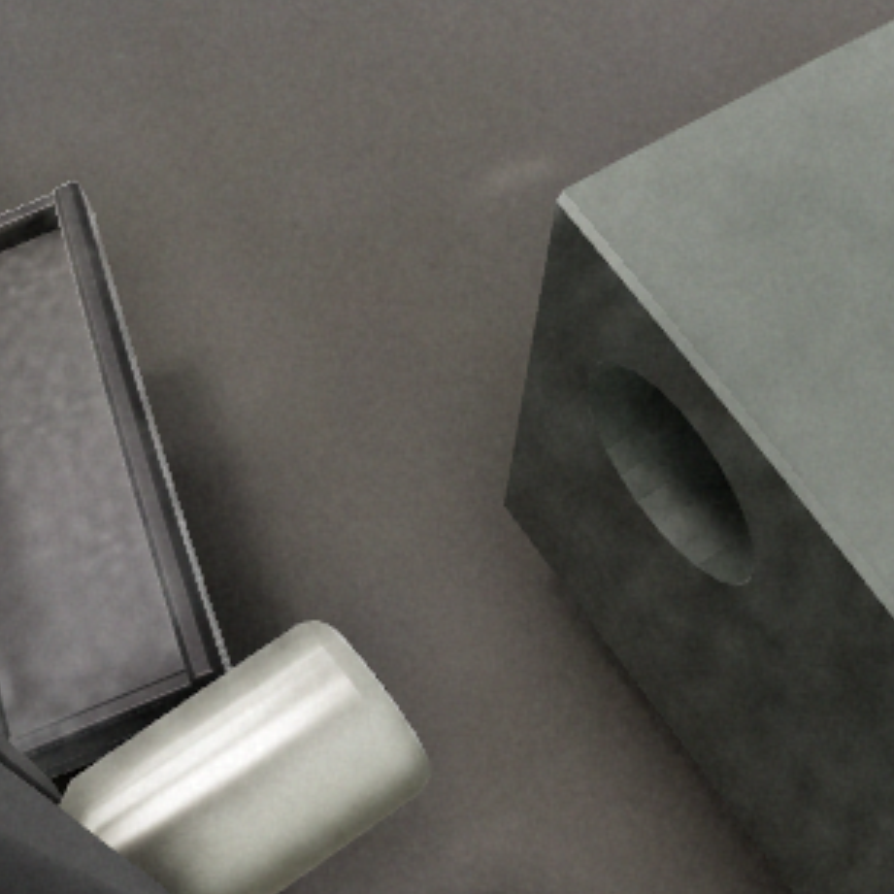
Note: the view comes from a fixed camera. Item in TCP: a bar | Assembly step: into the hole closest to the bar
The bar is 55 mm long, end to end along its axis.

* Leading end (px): (378, 693)
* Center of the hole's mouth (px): (668, 474)
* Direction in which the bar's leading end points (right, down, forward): [0.78, -0.56, 0.27]
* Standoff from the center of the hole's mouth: 21.1 mm
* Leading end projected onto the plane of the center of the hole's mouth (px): (683, 496)
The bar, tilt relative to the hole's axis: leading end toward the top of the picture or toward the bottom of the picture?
Up
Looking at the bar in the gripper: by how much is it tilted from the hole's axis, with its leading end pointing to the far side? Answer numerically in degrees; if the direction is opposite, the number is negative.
-1
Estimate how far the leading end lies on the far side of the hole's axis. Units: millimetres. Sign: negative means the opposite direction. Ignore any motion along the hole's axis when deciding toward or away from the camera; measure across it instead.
-0.1
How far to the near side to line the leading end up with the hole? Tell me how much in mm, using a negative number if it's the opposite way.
-0.1
